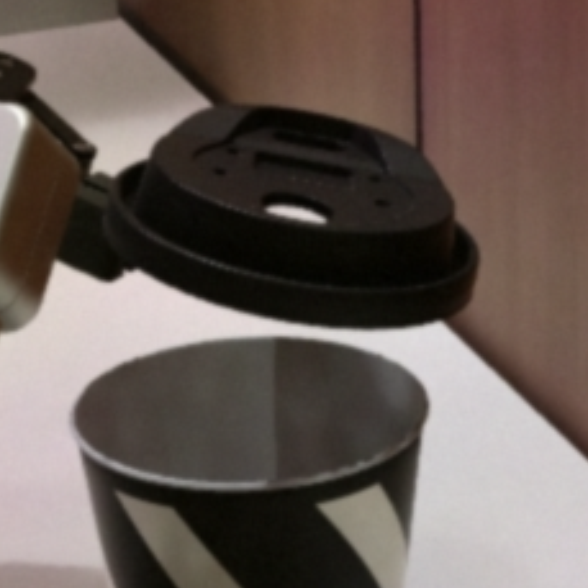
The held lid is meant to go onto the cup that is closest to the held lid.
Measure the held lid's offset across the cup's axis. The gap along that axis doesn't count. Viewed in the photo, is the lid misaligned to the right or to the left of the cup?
Right
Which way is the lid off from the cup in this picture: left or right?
right
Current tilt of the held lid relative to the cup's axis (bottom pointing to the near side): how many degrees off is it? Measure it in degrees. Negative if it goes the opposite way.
1
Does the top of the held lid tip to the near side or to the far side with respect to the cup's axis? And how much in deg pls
far side, 1 degree
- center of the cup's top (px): [249, 406]
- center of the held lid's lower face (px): [289, 254]
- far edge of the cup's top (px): [247, 334]
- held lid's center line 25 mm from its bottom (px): [308, 155]
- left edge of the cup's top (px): [67, 413]
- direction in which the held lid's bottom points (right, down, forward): [-0.19, 0.89, 0.41]
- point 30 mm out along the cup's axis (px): [244, 291]
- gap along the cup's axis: 39.4 mm
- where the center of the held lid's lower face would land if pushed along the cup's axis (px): [295, 404]
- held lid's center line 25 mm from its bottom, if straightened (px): [285, 154]
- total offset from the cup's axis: 11.2 mm
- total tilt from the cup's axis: 13 degrees
